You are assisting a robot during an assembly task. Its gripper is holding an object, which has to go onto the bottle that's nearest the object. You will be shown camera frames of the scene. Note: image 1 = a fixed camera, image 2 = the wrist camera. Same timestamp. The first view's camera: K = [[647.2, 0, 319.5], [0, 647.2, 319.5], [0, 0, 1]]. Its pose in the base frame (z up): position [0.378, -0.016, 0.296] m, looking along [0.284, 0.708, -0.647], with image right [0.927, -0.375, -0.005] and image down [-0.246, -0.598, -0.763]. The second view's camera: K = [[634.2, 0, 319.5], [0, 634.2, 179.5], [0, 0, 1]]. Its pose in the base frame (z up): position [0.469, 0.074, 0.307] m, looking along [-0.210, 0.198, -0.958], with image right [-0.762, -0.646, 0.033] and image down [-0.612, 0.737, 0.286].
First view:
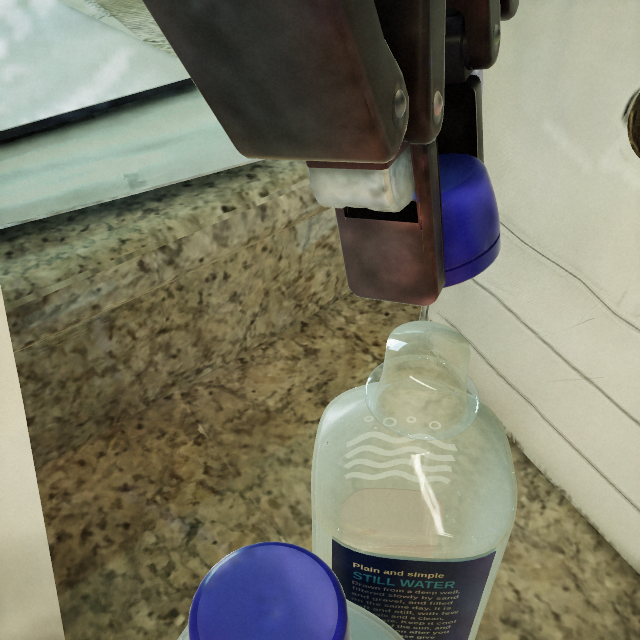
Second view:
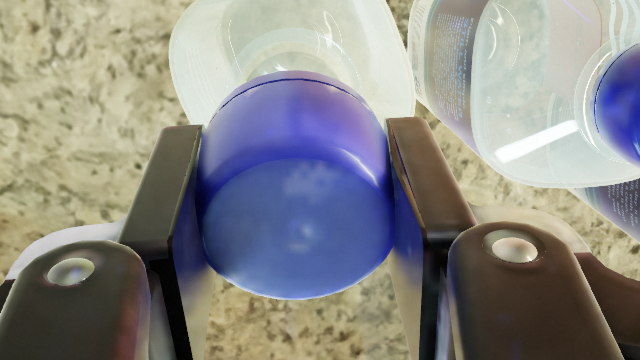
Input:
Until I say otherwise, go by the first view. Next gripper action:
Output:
Swing the object's rear end 20° right and 4° towards the camera, pivoting on its leading end. Then guide it straight on.
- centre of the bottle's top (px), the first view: (427, 347)
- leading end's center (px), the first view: (441, 259)
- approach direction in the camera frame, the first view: [0.00, 0.76, 0.65]
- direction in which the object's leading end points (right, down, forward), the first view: [0.32, 0.81, 0.49]
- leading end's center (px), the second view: (294, 145)
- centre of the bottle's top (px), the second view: (293, 114)
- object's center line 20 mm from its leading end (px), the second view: (296, 225)
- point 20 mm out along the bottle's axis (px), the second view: (292, 135)
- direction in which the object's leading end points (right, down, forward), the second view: [-0.05, -0.60, 0.80]
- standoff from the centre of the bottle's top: 29.7 mm
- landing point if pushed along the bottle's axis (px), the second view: (294, 112)
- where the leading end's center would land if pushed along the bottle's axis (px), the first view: (429, 349)
